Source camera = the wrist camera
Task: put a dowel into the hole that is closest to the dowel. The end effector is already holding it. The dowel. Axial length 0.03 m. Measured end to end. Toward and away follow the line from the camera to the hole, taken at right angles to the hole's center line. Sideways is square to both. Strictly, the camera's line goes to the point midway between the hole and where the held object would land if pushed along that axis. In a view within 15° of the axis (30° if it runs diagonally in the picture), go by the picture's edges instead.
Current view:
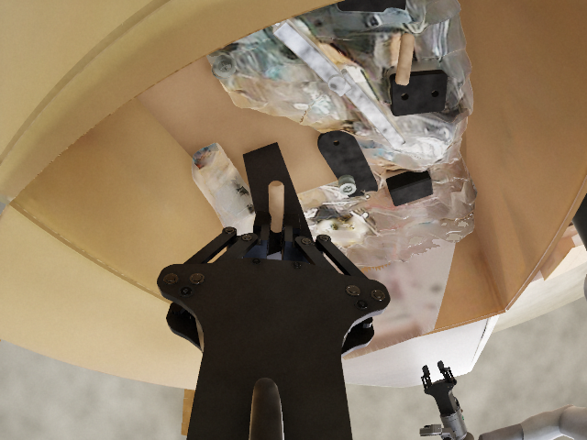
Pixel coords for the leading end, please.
(276, 229)
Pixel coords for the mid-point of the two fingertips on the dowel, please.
(276, 219)
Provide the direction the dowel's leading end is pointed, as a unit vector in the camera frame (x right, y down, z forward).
[-0.02, 0.80, 0.60]
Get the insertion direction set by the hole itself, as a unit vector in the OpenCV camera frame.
[0.23, 0.58, 0.78]
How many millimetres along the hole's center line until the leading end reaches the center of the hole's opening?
9 mm
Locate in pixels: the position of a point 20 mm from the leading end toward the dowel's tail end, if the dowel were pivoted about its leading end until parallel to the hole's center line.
(266, 207)
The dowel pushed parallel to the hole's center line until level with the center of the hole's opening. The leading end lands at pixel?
(280, 237)
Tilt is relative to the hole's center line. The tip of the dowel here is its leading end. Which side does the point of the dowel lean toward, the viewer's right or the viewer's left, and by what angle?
The viewer's left, 19°
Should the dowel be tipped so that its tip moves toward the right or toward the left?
Its tip should move toward the right.
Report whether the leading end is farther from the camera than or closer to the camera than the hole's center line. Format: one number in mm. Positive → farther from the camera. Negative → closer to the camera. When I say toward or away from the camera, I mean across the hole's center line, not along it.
0
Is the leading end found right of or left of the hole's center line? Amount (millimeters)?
0 mm
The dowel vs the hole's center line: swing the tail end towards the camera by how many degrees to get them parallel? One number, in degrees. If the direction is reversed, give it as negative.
10
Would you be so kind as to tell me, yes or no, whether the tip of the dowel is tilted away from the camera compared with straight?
No
